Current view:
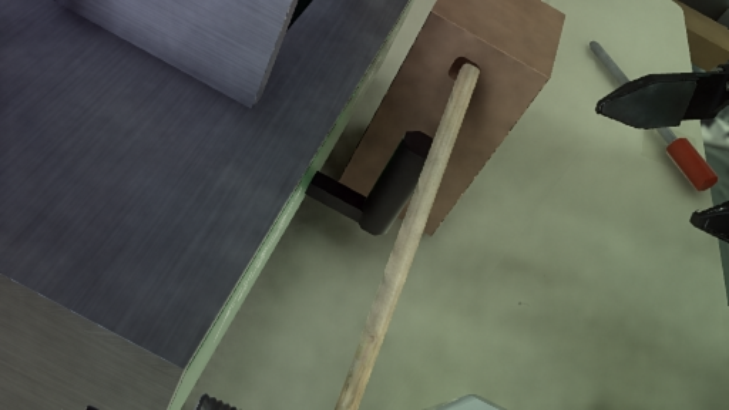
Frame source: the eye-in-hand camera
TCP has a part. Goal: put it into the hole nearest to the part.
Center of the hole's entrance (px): [464, 71]
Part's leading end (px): [469, 70]
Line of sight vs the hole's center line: 31°
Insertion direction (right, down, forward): [0.31, -0.62, 0.72]
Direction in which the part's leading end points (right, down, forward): [0.32, -0.76, 0.56]
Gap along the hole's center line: 0.4 cm
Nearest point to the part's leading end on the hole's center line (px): [462, 76]
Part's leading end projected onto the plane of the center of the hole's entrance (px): [471, 66]
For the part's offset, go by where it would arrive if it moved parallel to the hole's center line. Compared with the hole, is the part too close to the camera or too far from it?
Too close
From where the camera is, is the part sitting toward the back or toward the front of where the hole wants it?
front
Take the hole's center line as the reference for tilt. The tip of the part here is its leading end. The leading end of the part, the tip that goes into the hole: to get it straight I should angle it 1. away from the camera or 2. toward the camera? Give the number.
1
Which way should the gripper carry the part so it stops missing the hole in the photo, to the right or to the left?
It should carry it to the left.
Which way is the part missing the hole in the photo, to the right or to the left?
It's missing it to the right.
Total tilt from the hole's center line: 13°
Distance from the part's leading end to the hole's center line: 0.4 cm
